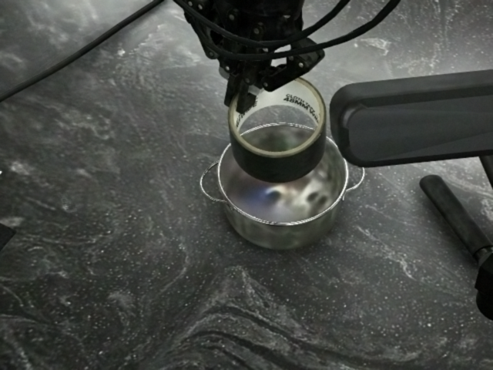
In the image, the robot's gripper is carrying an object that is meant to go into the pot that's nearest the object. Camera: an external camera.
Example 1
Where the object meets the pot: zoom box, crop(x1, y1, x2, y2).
crop(160, 20, 430, 290)
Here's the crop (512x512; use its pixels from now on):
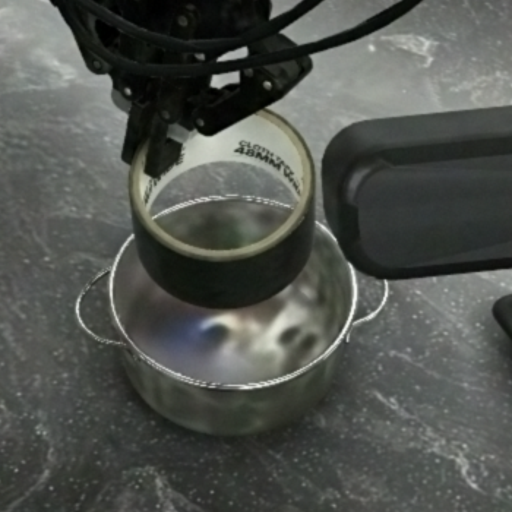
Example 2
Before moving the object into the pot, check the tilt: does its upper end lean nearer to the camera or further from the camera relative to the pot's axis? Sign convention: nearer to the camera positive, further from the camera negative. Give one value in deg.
+12
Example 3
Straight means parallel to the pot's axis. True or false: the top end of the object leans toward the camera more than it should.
True
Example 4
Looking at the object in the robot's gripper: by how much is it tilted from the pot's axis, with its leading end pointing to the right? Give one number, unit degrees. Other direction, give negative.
+2
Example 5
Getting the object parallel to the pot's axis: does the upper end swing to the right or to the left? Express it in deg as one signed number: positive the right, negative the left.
+2
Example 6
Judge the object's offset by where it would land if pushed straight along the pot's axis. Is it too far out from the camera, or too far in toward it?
Too far out from the camera, 15.0 mm.
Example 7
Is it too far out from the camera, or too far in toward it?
Too far out from the camera, 15.0 mm.
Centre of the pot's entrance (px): x=232, y=287
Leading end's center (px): x=224, y=229
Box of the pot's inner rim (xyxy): [113, 198, 352, 383]
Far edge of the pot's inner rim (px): x=234, y=198
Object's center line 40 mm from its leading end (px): x=221, y=187
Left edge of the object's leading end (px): x=134, y=229
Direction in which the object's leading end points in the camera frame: [0.06, 0.45, 0.89]
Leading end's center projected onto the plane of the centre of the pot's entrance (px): x=224, y=264
